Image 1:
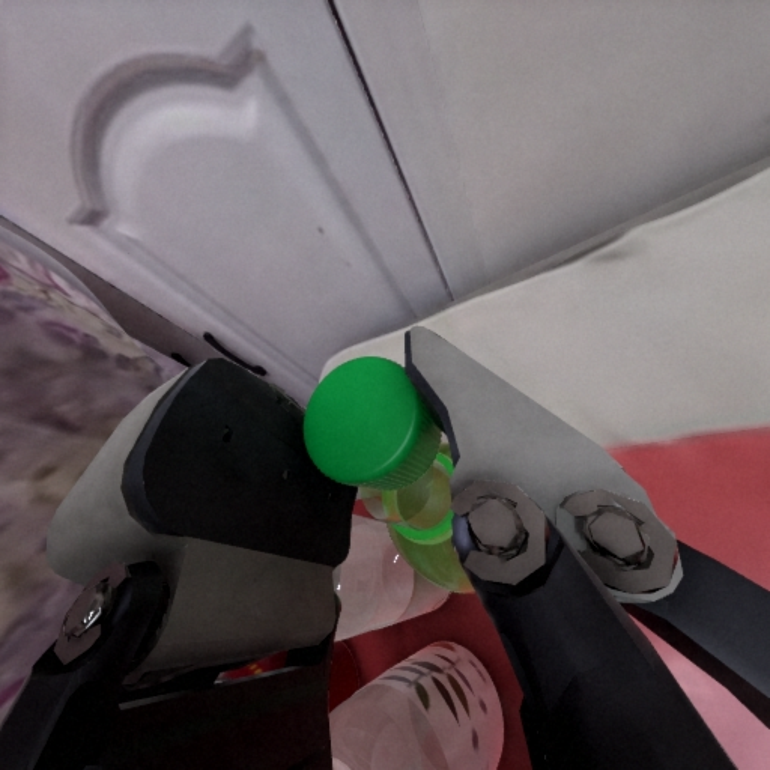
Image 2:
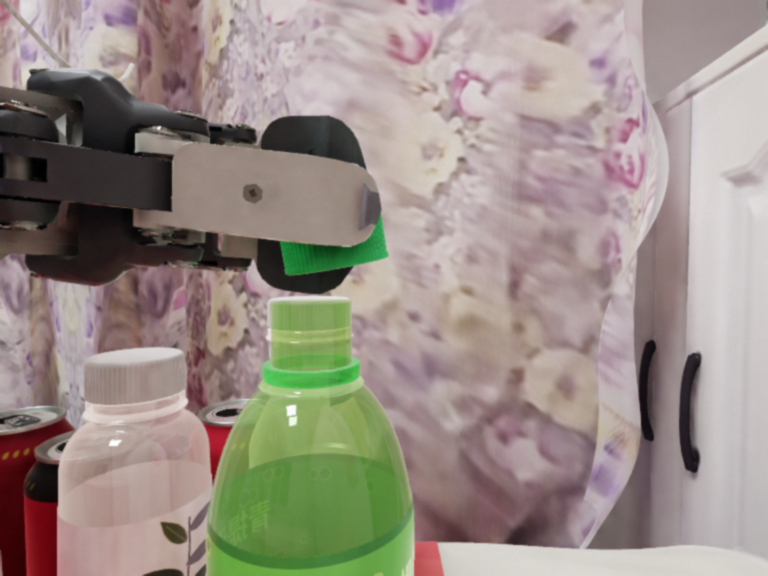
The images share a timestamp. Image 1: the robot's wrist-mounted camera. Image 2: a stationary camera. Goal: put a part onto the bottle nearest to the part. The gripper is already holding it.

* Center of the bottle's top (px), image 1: (418,490)
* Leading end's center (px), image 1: (388,433)
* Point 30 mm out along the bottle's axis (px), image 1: (377,468)
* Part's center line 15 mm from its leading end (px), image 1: (366,419)
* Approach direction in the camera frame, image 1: [0.47, 0.48, 0.74]
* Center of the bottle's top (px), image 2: (312,362)
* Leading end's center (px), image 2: (338,265)
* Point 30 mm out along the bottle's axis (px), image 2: (311,267)
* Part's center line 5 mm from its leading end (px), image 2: (335,249)
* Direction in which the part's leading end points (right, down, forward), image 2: [0.17, 0.98, 0.12]
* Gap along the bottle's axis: 30 mm
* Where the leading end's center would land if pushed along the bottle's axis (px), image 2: (338,365)
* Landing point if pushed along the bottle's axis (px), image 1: (426,462)
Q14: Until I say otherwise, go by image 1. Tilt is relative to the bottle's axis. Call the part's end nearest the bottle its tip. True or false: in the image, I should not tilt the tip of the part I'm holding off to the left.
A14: True
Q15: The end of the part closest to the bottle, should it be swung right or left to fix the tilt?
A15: It should be swung right.
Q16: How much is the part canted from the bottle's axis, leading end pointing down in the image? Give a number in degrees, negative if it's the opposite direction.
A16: -9
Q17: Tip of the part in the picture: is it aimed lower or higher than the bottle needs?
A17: higher
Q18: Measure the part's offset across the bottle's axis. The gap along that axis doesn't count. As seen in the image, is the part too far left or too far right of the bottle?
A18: Too far right
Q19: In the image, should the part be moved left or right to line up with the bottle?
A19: Left
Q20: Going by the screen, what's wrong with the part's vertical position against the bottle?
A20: It's high
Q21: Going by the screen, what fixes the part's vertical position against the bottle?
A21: Bring it lower
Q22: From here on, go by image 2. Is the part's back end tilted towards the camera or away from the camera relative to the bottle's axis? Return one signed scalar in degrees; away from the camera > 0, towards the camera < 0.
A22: -3
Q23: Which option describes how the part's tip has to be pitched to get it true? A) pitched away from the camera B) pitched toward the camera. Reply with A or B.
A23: B
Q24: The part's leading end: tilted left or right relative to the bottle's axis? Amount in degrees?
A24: 10° right
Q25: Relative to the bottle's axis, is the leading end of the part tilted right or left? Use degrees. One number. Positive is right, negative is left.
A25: +10
